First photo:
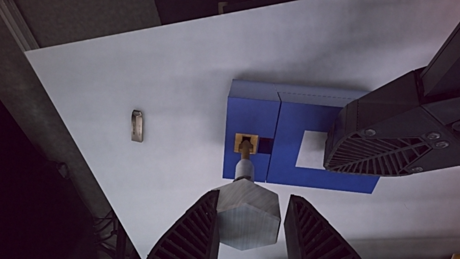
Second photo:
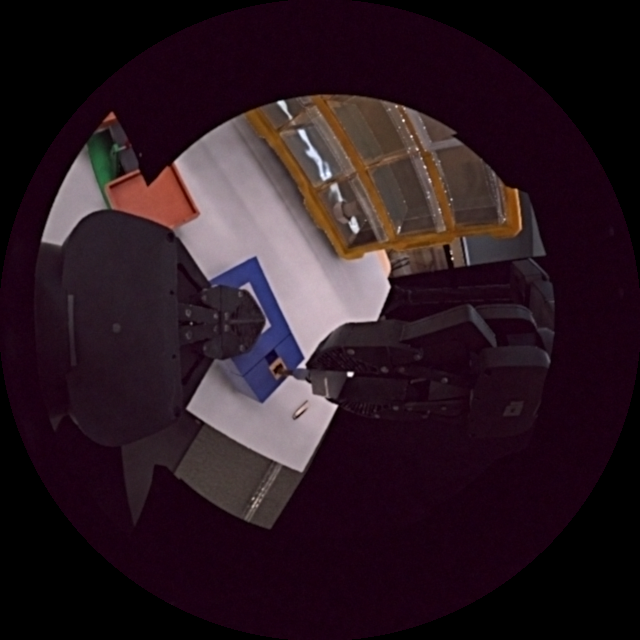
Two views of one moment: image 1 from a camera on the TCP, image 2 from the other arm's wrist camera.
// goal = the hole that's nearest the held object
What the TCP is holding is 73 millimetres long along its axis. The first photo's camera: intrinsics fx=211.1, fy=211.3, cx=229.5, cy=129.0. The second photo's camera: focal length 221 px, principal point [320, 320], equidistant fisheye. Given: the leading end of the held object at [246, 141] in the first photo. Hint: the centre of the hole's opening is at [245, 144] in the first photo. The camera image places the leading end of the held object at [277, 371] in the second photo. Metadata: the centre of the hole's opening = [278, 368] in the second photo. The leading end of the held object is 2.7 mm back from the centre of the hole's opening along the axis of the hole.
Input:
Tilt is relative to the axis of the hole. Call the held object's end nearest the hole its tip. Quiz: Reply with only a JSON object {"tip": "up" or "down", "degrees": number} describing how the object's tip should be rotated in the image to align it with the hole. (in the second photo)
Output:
{"tip": "up", "degrees": 5}

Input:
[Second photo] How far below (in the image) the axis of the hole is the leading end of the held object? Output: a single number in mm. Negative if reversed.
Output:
3.2

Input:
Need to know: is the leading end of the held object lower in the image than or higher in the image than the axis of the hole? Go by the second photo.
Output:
lower

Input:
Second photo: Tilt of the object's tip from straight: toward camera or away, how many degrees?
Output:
Toward, 4°

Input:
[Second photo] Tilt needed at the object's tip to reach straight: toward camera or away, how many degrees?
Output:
Away, 4°
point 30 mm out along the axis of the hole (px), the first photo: [245, 167]
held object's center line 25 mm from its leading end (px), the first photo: [245, 163]
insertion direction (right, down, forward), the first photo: [0.08, -0.46, 0.88]
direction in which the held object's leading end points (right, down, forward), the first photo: [0.09, -0.56, 0.83]
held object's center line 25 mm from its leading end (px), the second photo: [295, 373]
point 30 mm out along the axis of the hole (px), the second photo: [297, 372]
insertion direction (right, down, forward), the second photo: [-0.76, 0.02, 0.65]
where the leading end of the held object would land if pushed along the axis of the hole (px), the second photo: [276, 371]
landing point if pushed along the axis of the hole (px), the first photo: [246, 139]
